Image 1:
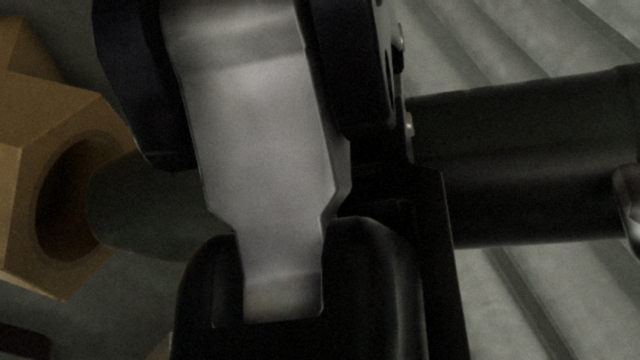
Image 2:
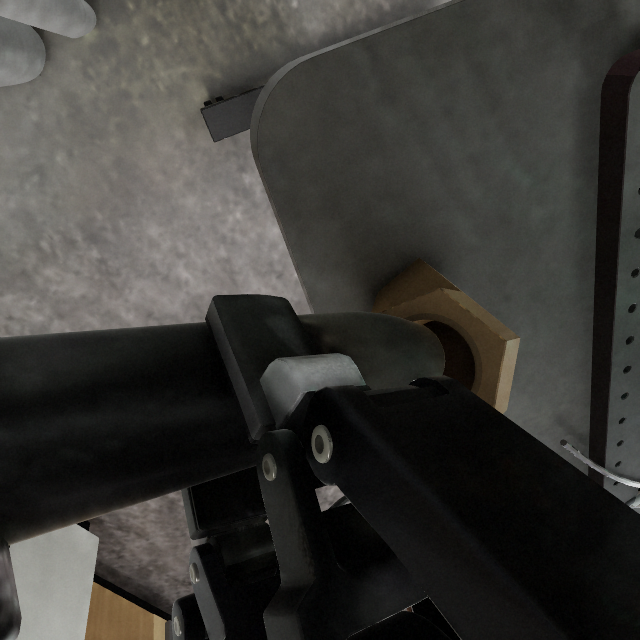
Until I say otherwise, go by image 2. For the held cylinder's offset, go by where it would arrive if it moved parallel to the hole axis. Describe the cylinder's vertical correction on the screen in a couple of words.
Move it down
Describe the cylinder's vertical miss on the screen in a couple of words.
Too far up
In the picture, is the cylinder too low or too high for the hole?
It's too high in the picture.
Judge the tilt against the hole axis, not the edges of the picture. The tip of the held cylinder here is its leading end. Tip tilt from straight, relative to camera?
19.7° toward the camera.
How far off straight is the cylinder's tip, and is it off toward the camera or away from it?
19.7°, toward the camera
